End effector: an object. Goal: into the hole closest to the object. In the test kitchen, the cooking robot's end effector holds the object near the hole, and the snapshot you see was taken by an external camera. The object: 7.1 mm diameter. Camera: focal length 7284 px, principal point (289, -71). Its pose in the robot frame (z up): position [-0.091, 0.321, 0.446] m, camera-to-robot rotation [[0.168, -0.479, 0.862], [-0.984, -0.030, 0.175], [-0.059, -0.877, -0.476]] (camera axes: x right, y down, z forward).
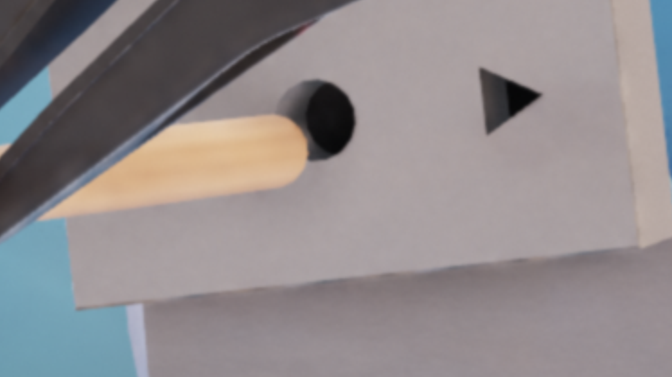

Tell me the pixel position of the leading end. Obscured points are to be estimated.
(271, 151)
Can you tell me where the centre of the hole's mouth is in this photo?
(314, 120)
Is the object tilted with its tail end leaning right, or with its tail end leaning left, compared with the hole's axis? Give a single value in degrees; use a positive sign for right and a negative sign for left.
0
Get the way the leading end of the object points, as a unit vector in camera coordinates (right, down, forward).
[0.13, 0.01, 0.99]
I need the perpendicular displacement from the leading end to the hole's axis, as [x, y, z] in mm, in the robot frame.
[1.5, -2.1, 2.4]
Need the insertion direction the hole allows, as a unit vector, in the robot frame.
[0.87, 0.04, -0.49]
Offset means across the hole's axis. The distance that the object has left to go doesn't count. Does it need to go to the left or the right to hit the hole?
right
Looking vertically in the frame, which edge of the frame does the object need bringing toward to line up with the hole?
The top edge
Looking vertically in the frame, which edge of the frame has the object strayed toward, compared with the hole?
The bottom edge
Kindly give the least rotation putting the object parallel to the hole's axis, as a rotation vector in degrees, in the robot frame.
[0, 0, 0]
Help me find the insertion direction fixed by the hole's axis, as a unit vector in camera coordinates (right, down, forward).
[0.13, 0.01, 0.99]
